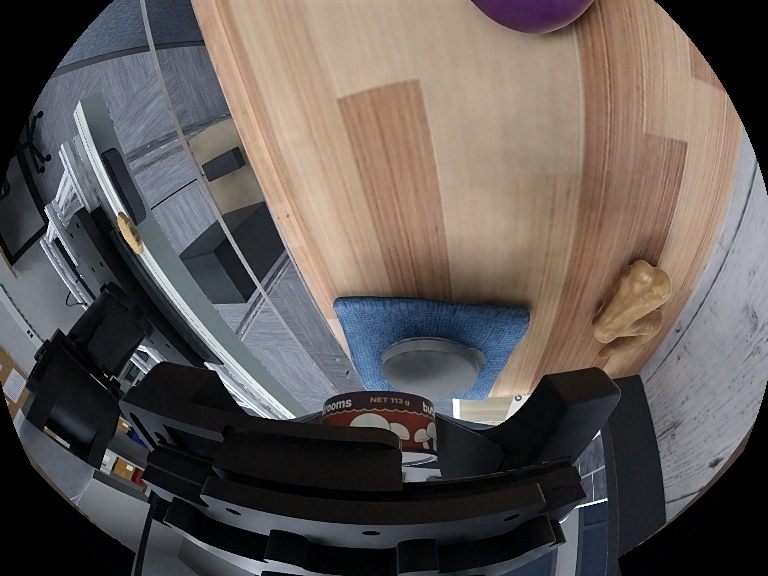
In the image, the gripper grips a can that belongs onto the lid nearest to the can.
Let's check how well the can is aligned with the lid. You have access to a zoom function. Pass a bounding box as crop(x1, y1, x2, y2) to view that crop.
crop(200, 240, 500, 540)
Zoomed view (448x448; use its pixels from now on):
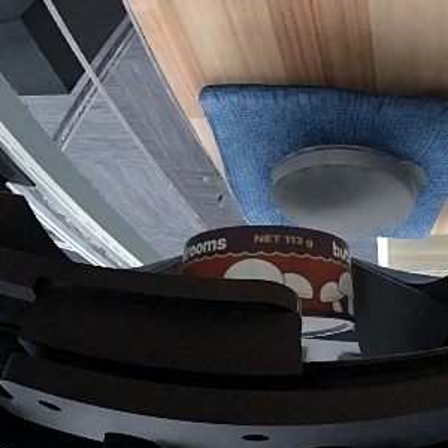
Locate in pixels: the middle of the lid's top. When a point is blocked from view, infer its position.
[342, 206]
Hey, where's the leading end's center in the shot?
[266, 255]
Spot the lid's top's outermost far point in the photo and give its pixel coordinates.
[333, 235]
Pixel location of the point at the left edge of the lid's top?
[270, 195]
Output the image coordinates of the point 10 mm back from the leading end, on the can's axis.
[266, 279]
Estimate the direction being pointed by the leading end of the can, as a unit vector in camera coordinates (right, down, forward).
[0.00, -0.72, 0.70]
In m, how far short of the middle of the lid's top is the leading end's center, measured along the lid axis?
0.0278 m
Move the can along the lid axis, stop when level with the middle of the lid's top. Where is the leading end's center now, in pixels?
[279, 197]
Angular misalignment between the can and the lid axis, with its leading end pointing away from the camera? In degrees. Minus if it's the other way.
-3
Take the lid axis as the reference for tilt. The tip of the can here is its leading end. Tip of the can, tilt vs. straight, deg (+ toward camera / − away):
3°
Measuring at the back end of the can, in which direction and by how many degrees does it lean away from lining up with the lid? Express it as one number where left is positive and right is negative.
-10°
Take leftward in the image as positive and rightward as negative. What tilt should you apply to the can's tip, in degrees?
-10°
